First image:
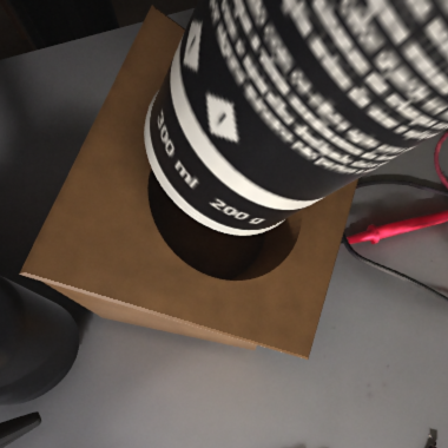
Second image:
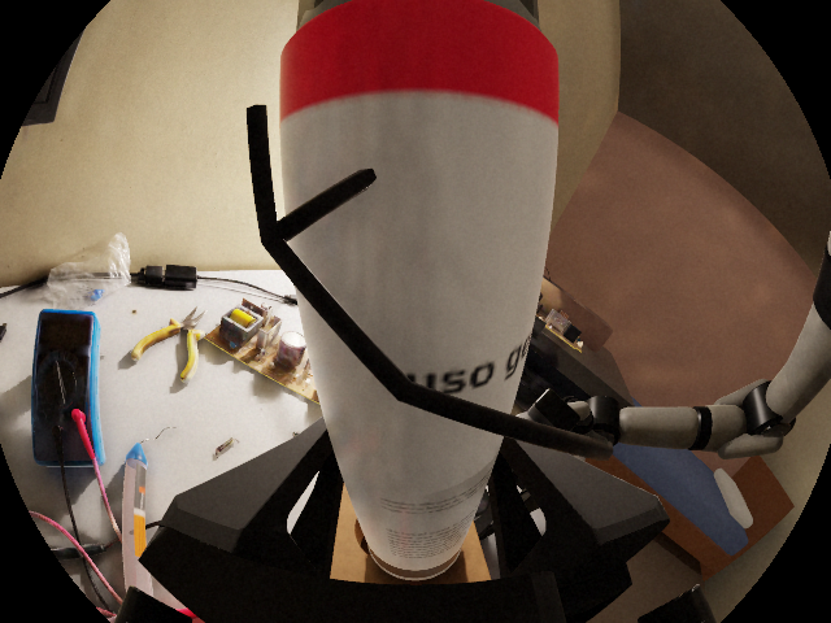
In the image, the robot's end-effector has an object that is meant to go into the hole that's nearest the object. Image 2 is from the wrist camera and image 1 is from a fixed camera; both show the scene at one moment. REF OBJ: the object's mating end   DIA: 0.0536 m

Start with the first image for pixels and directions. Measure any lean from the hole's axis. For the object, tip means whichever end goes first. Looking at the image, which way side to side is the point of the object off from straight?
Left
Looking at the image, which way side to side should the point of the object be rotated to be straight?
Right
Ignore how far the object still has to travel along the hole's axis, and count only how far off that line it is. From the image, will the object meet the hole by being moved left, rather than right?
No
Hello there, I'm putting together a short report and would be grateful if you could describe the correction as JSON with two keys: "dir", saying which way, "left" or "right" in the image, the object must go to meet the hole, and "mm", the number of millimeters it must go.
{"dir": "right", "mm": 3}
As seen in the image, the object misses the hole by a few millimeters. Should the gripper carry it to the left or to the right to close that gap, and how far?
To the right, 3 mm
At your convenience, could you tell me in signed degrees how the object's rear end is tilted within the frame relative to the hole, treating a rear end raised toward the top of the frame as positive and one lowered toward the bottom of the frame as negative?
+8°
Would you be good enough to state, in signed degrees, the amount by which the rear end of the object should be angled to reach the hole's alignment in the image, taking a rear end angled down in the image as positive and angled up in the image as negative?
+8°
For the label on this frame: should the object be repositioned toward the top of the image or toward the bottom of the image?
Bottom
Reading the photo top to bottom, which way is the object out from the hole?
Toward the top
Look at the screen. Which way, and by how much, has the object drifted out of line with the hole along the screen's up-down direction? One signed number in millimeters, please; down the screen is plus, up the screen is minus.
-13 mm
